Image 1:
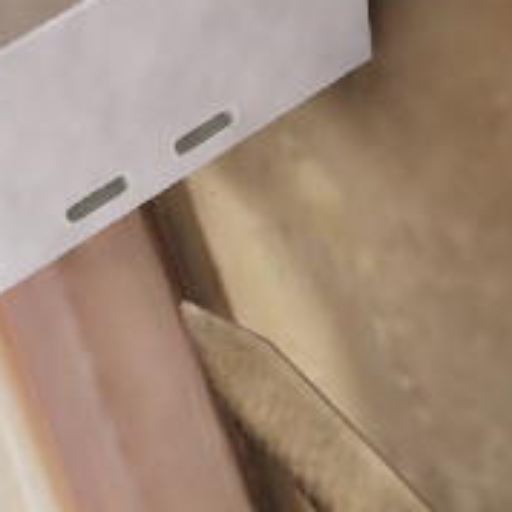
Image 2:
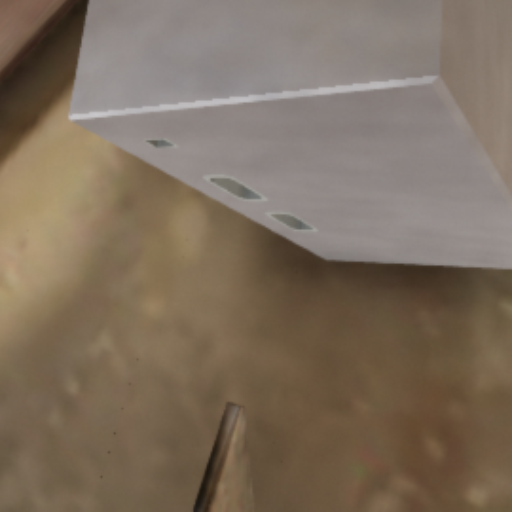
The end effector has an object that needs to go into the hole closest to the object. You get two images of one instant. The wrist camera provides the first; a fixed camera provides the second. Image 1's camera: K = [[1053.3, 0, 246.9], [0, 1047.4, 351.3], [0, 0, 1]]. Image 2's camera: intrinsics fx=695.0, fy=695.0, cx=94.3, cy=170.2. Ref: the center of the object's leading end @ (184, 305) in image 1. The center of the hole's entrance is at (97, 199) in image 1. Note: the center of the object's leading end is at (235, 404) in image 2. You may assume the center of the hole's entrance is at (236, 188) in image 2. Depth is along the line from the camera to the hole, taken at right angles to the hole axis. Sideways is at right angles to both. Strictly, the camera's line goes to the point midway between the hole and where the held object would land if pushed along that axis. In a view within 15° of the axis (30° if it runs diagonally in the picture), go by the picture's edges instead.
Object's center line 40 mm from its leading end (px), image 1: (369, 501)
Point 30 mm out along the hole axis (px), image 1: (197, 316)
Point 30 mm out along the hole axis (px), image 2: (213, 400)
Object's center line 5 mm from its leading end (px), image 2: (231, 443)
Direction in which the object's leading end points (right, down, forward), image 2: [0.16, -0.97, 0.18]
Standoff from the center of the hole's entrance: 29.8 mm
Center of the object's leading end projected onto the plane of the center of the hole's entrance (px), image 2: (257, 186)
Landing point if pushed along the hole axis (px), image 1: (83, 187)

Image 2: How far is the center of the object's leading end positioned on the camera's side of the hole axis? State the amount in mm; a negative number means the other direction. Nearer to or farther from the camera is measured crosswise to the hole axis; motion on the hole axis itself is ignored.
2.9

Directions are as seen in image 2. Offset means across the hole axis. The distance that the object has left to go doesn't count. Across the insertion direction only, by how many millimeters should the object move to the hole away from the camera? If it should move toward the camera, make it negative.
+2.9 mm

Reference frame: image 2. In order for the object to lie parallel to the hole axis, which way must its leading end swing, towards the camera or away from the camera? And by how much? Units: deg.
Away, 4°

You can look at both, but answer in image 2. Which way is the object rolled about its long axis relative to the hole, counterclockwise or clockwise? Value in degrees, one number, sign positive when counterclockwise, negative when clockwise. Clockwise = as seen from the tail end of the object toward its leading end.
11

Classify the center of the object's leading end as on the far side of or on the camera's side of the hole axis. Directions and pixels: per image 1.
Camera's side

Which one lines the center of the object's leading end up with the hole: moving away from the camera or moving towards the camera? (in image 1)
Away
